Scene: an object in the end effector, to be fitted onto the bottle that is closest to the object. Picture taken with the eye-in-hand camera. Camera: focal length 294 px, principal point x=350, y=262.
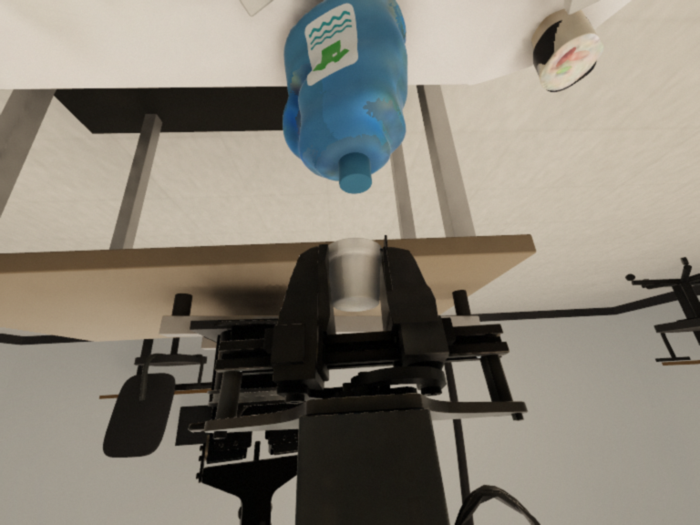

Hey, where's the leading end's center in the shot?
x=353, y=251
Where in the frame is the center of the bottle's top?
x=355, y=184
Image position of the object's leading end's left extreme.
x=324, y=253
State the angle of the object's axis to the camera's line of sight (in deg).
62°
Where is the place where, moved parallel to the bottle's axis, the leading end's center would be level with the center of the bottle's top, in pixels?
x=349, y=187
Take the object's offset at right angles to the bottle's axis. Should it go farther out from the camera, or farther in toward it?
Farther in toward the camera, 2 mm.
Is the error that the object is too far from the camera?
Yes
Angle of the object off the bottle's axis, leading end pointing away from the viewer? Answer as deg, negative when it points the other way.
5
